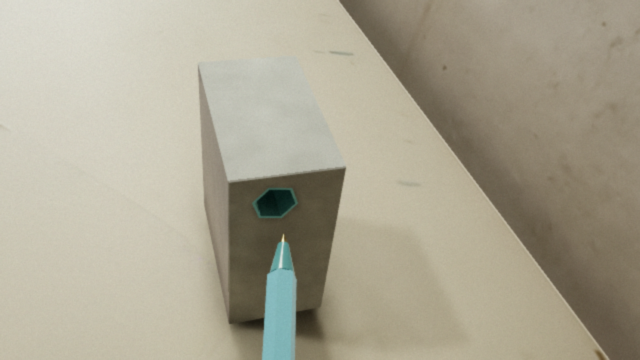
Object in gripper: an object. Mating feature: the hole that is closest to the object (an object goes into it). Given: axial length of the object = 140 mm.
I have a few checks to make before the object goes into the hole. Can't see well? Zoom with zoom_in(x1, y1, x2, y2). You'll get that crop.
zoom_in(140, 110, 390, 360)
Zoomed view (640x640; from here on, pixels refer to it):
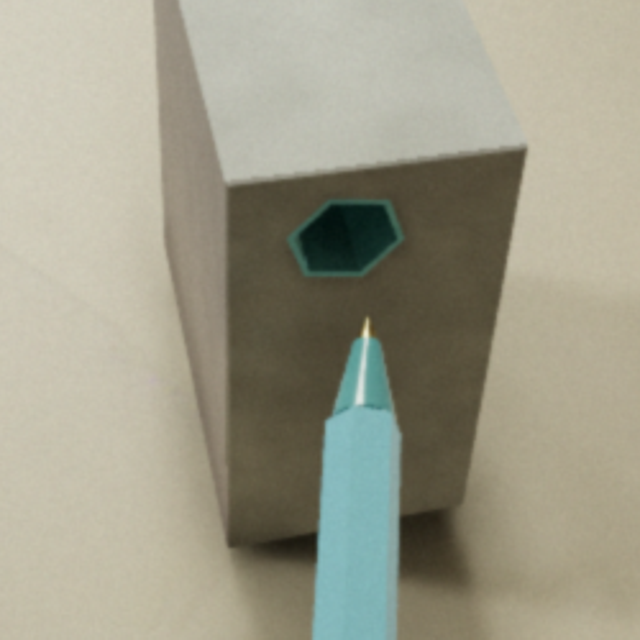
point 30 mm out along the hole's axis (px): (411, 441)
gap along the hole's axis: 17 mm
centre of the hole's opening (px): (346, 238)
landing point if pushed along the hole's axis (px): (334, 212)
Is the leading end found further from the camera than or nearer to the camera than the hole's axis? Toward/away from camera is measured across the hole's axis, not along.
nearer
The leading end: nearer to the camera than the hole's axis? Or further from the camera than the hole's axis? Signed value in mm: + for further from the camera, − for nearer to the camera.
-5
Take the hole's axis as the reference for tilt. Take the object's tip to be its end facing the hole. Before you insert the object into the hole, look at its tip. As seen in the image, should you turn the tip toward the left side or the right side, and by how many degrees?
The left side, 16 degrees
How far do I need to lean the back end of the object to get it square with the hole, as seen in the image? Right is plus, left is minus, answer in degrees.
16°
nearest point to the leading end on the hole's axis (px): (380, 344)
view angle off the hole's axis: 48 degrees
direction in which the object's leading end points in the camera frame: [-0.01, -0.74, 0.68]
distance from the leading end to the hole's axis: 5 mm
